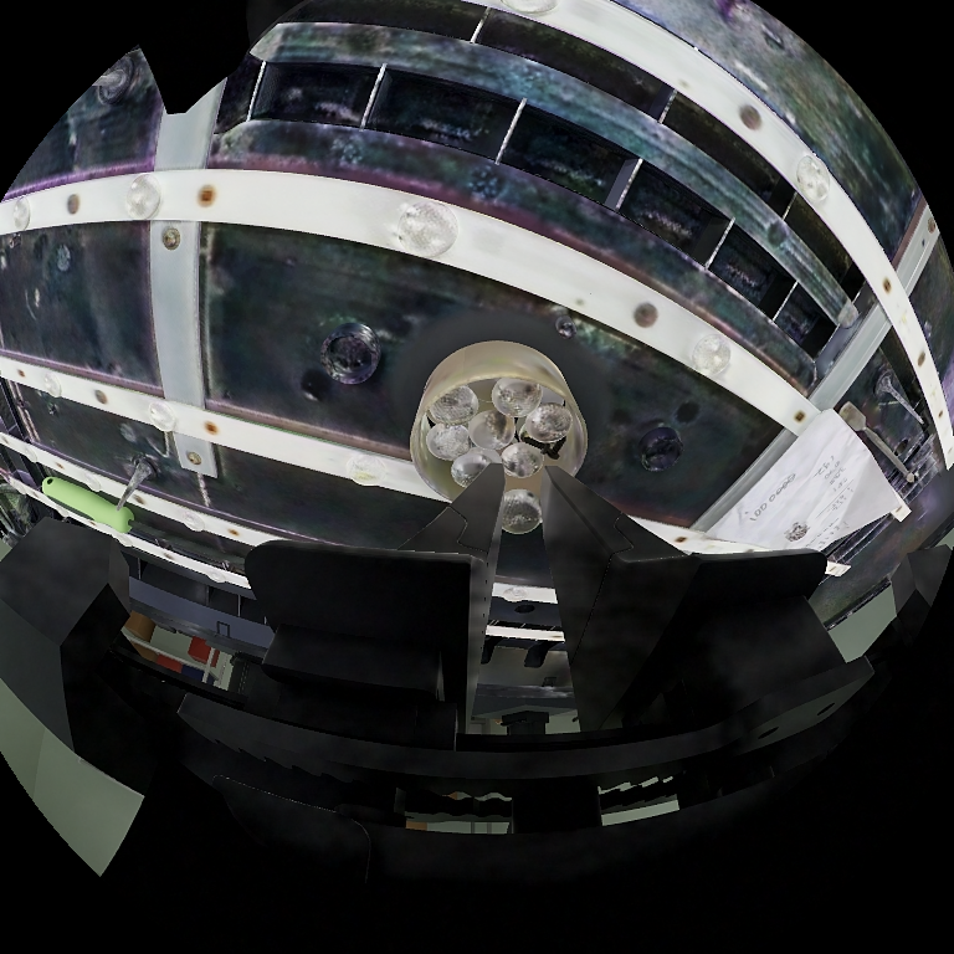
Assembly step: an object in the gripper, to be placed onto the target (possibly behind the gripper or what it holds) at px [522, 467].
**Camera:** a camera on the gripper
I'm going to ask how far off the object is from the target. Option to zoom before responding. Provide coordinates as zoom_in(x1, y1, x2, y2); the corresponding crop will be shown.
zoom_in(430, 400, 560, 530)
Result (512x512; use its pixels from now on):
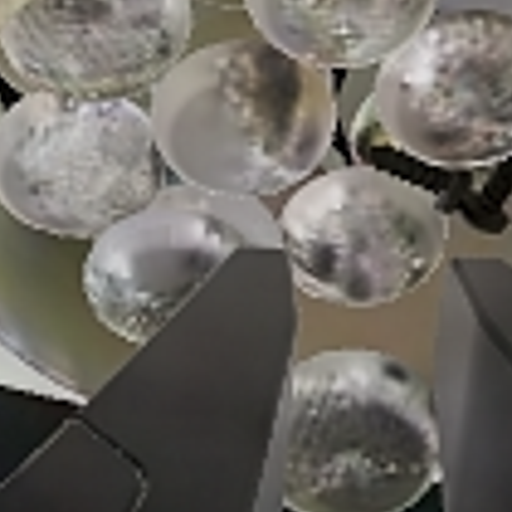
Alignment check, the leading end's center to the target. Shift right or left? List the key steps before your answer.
Leading end at (349, 433), target at (365, 263)
Gap along the axis ≈ 19.1 mm
Pushed straight on, it lands at (332, 269)
Its miss has a component of 33.2 px left
Scale that way ≈ 11.2 px/mm
Offset = 33.2 / 11.2 = 3.0 mm
Final answer: right
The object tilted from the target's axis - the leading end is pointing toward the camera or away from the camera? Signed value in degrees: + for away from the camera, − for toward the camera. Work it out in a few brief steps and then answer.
If it were straight, the object would be seen about 50° from end-on
It's seen about 30° from end-on
Its rear end leans 50 - 30 = 20° toward the camera, so its leading end points away from the camera
Final answer: 20
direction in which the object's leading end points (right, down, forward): [0.04, -0.42, 0.91]
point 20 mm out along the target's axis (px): (386, 435)
